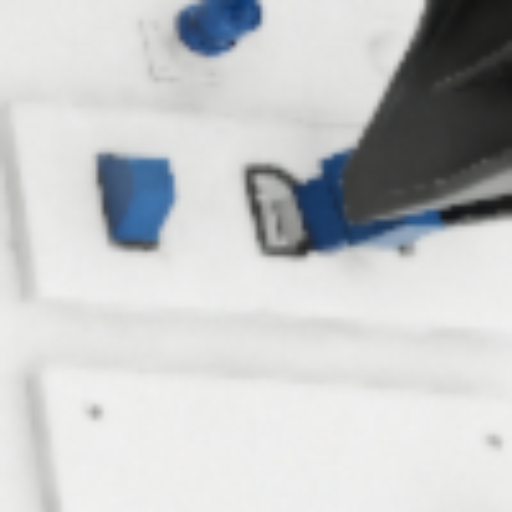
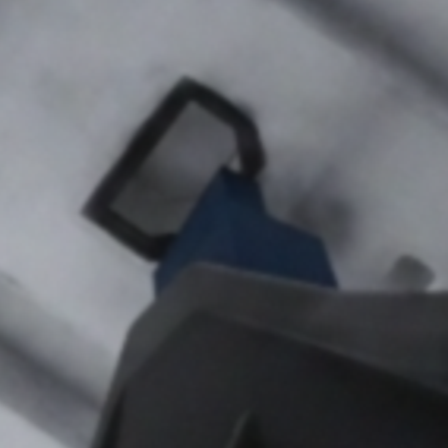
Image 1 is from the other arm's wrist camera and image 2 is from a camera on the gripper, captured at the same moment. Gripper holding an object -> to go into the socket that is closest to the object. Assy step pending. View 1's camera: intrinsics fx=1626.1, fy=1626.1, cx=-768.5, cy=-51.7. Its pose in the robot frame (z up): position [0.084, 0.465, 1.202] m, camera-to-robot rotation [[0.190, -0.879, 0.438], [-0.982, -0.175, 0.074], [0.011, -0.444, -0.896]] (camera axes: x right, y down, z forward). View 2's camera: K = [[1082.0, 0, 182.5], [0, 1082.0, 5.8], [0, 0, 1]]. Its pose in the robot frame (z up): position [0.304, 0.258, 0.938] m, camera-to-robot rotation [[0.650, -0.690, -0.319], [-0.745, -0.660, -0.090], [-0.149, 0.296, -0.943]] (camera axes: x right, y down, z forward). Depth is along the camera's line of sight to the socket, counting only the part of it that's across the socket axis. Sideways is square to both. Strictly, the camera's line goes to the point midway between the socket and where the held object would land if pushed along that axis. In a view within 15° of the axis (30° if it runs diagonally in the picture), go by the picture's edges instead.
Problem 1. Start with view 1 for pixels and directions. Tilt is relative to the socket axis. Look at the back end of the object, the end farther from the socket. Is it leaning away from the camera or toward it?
Away

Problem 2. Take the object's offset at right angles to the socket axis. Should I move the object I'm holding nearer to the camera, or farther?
I should move it nearer.

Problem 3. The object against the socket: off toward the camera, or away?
away

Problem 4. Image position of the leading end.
(315, 221)

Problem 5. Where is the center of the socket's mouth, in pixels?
(280, 211)

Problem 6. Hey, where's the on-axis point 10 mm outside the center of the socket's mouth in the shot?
(305, 198)

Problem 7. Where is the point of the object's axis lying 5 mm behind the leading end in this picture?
(332, 214)

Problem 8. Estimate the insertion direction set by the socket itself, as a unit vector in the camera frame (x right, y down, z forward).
[-0.01, 0.44, 0.90]

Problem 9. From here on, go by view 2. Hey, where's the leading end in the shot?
(215, 233)

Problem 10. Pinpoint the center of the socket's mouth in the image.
(181, 178)

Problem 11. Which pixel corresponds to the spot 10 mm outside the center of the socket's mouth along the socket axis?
(167, 219)

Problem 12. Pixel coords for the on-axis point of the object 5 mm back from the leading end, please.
(219, 258)

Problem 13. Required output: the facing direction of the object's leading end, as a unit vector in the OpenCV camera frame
[-0.07, -0.36, 0.93]

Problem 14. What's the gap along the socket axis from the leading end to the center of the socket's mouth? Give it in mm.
1.6 mm

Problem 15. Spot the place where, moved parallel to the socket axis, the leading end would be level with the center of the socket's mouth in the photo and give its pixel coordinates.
(216, 226)

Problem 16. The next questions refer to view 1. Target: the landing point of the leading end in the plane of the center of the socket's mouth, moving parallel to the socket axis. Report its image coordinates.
(311, 223)
